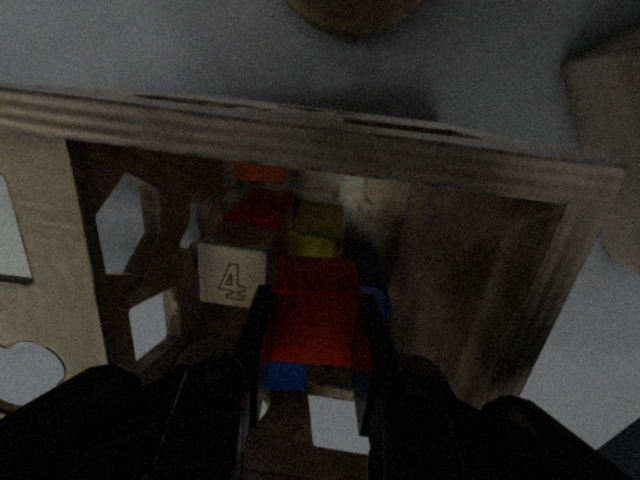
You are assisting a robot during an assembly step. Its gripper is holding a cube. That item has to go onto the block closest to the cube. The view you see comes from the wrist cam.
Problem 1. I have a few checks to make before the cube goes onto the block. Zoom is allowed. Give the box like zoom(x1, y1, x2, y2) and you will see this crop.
zoom(230, 170, 430, 370)
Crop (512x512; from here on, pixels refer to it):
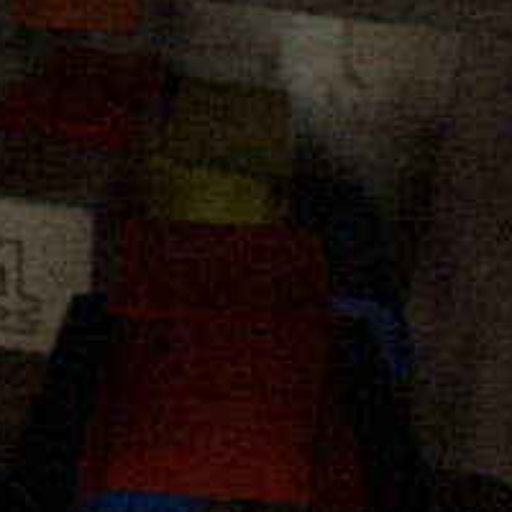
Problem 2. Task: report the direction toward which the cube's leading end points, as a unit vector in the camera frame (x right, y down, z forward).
[0.01, -0.39, 0.92]
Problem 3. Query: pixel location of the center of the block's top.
(212, 231)
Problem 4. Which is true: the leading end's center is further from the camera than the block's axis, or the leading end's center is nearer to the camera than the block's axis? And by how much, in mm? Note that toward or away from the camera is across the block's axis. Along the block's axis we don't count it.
Nearer, 5.9 mm
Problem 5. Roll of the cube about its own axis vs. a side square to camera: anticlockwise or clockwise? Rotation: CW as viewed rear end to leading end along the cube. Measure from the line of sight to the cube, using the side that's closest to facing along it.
Clockwise
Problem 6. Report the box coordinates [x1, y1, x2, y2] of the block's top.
[136, 156, 294, 302]
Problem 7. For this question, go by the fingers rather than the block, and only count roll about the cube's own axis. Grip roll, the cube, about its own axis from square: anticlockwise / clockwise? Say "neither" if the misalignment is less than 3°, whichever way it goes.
neither
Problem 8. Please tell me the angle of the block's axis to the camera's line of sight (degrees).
27°
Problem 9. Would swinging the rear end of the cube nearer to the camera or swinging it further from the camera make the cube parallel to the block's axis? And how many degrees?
Further, 1°
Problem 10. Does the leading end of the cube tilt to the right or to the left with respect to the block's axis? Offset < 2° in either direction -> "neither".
Left
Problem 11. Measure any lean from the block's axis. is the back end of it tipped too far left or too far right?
right
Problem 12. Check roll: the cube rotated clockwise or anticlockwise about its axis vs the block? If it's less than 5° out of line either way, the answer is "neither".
neither
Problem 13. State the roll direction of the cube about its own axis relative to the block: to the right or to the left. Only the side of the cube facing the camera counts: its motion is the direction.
Left
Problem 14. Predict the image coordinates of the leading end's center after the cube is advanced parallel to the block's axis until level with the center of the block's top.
(232, 207)
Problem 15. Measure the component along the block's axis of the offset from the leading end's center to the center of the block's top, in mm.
34.7 mm
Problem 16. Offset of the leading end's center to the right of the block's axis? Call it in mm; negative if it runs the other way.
3.0
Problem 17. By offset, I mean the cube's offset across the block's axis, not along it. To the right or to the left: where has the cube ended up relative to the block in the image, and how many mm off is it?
To the right, 3.0 mm
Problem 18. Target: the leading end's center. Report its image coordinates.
(218, 302)
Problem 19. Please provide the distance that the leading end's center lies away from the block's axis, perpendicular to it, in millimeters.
6.7 mm
